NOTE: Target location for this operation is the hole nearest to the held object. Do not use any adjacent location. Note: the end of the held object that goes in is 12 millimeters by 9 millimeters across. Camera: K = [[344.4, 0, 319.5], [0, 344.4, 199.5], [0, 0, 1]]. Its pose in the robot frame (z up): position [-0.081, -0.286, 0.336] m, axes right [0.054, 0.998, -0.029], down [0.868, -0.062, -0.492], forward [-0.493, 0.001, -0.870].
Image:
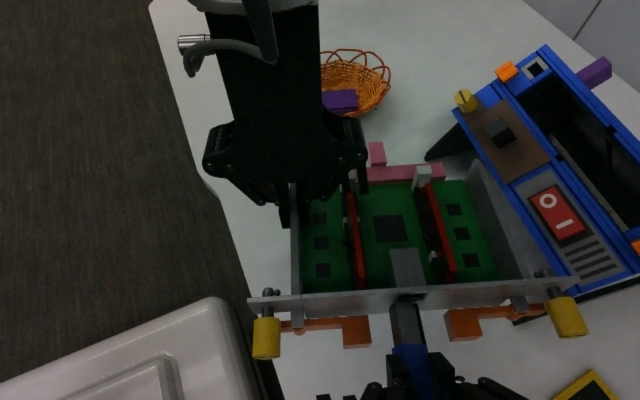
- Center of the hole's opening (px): (411, 297)
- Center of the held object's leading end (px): (400, 303)
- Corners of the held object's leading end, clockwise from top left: (388, 305), (395, 300), (412, 301), (405, 306)
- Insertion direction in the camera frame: [-0.05, -0.82, 0.57]
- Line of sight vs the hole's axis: 73 degrees
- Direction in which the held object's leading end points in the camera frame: [-0.04, -0.82, 0.58]
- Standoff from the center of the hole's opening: 2.6 mm
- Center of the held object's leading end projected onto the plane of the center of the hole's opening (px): (399, 299)
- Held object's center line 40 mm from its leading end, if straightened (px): (415, 382)
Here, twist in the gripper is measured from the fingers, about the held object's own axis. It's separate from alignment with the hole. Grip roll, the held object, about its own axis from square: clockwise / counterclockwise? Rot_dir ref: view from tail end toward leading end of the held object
Clockwise
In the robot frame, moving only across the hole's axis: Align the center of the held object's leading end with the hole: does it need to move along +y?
Yes
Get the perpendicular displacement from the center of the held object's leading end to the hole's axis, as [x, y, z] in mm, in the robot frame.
[-0.1, 6.2, 1.2]
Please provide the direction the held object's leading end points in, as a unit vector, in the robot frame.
[-1.00, 0.01, -0.10]
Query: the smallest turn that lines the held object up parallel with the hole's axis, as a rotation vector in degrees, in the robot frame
[0, 1, 1]
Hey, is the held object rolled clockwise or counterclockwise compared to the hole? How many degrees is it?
Clockwise, 21 degrees
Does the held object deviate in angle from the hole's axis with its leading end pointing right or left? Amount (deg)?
Right, 1 degree
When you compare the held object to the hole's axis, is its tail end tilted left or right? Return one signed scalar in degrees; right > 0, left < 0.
-1
